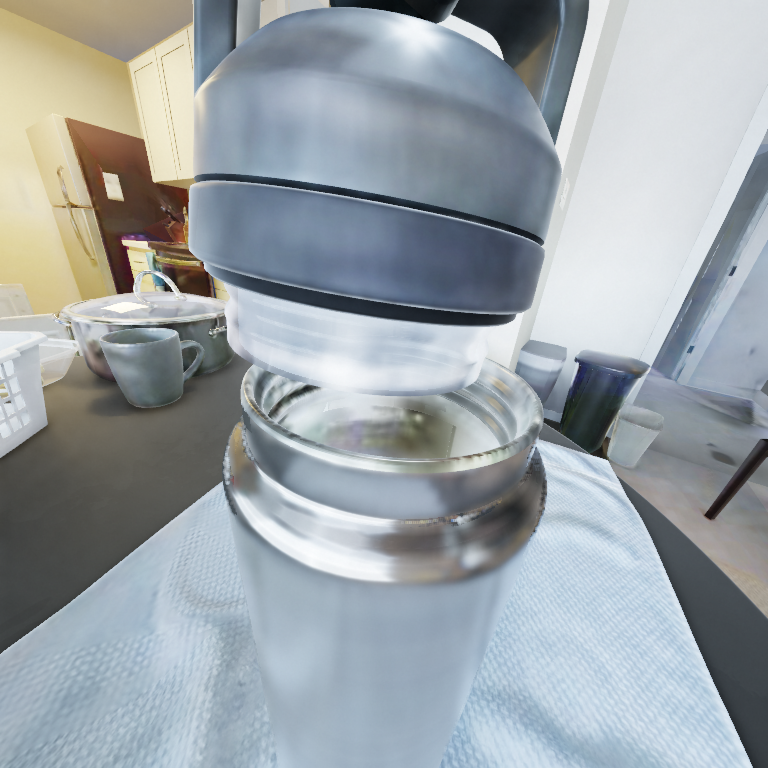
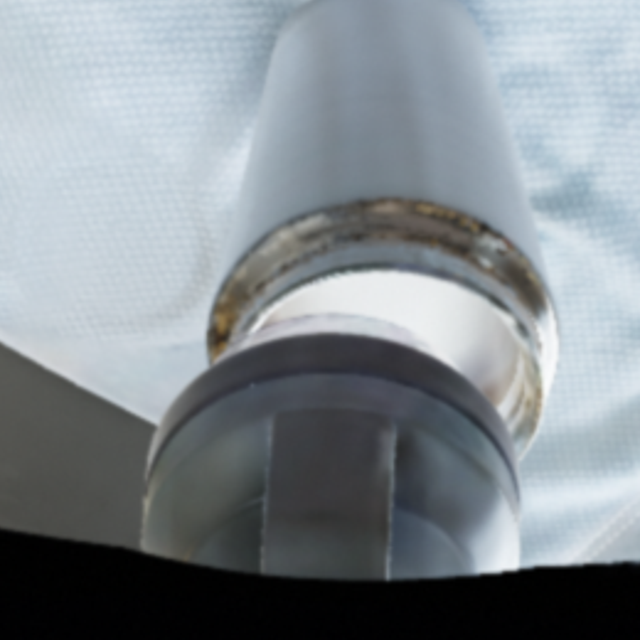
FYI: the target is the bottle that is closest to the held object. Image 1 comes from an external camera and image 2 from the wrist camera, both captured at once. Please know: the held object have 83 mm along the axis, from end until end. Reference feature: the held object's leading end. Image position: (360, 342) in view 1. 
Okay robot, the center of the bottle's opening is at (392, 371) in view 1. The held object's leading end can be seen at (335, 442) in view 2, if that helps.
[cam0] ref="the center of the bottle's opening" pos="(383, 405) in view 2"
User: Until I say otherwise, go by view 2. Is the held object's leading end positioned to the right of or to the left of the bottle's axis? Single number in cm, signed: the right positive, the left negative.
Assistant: -1.1
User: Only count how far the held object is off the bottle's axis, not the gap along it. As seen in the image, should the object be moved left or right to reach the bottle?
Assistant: Right
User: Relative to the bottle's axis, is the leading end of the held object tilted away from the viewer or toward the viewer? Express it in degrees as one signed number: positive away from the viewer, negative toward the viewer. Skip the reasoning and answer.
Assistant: 5
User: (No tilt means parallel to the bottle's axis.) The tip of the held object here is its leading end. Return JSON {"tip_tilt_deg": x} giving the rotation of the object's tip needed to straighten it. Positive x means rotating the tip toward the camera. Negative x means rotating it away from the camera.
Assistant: {"tip_tilt_deg": 5}
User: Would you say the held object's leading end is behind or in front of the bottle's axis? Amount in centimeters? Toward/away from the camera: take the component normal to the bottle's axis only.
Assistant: 0.7 cm behind
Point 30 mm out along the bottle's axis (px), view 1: (405, 248)
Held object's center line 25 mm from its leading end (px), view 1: (373, 247)
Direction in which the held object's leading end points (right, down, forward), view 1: [-0.16, 0.90, 0.39]
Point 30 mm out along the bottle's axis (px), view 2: (385, 496)
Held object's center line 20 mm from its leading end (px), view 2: (332, 496)
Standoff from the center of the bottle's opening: 0.5 cm
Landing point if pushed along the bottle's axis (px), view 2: (335, 429)
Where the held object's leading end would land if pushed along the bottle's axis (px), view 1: (359, 357)
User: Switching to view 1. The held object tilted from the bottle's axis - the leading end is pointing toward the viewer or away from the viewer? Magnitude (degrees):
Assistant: 1 degree toward
